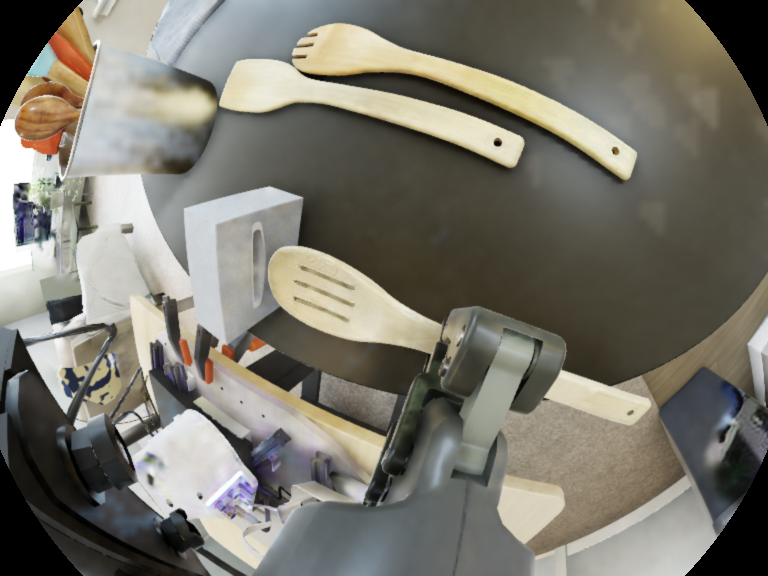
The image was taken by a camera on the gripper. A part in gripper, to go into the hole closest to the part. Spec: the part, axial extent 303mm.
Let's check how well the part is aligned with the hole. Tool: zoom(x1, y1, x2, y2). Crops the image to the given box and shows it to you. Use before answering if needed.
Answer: zoom(210, 150, 470, 410)
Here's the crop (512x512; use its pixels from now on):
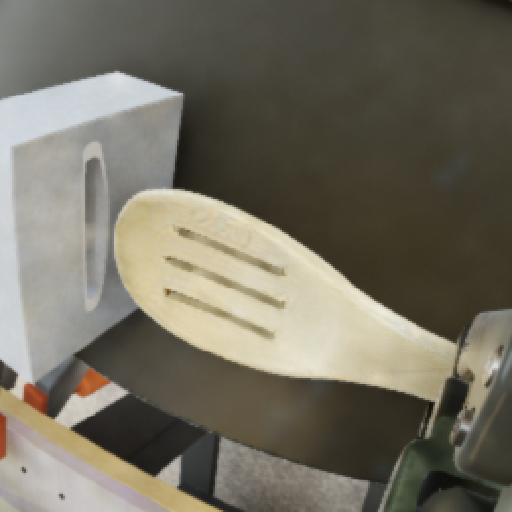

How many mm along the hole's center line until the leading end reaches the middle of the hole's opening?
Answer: 6.0 mm

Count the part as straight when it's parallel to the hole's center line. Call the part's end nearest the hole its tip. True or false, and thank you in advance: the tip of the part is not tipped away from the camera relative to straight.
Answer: True

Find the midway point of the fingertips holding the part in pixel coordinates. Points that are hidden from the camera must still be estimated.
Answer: (479, 378)

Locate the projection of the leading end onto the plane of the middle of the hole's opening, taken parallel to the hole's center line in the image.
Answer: (103, 231)

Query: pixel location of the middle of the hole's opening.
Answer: (96, 229)

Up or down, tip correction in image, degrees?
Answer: Up 3°

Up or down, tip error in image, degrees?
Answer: Down 3°

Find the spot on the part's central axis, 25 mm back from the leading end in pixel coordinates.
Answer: (171, 261)

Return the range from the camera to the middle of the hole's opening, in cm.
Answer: 20.9 cm

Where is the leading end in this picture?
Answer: (115, 237)

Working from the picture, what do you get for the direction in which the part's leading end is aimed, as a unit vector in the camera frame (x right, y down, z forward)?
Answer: [-0.92, -0.36, 0.17]

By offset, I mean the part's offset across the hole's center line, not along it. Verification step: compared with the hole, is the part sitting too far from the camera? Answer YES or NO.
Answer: YES

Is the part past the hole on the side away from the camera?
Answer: Yes

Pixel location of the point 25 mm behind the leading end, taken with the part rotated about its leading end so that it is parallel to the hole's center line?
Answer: (167, 264)
